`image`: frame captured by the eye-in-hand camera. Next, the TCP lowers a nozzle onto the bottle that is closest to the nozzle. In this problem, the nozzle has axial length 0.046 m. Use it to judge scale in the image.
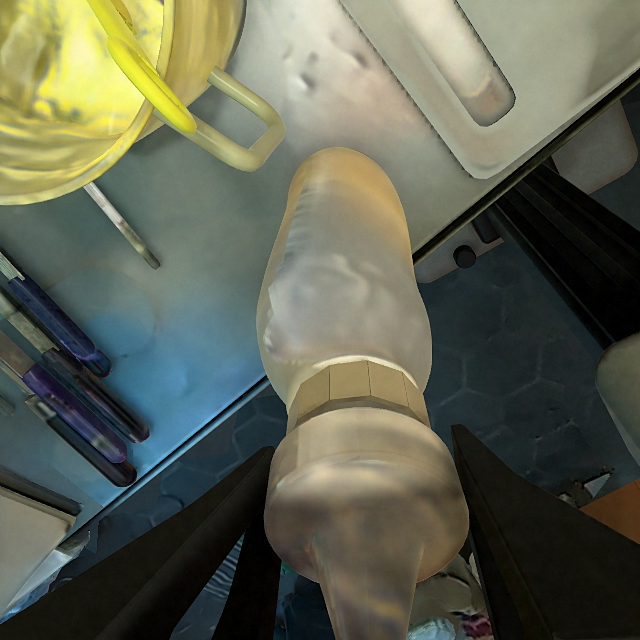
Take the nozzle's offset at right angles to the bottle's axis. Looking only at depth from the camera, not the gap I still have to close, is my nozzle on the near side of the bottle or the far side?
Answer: It's on the near side.
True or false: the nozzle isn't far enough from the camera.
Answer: True
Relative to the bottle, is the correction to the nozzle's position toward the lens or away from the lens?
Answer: Away from the lens
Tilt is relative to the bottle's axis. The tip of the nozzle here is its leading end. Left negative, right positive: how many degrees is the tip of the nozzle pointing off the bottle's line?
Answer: 3°
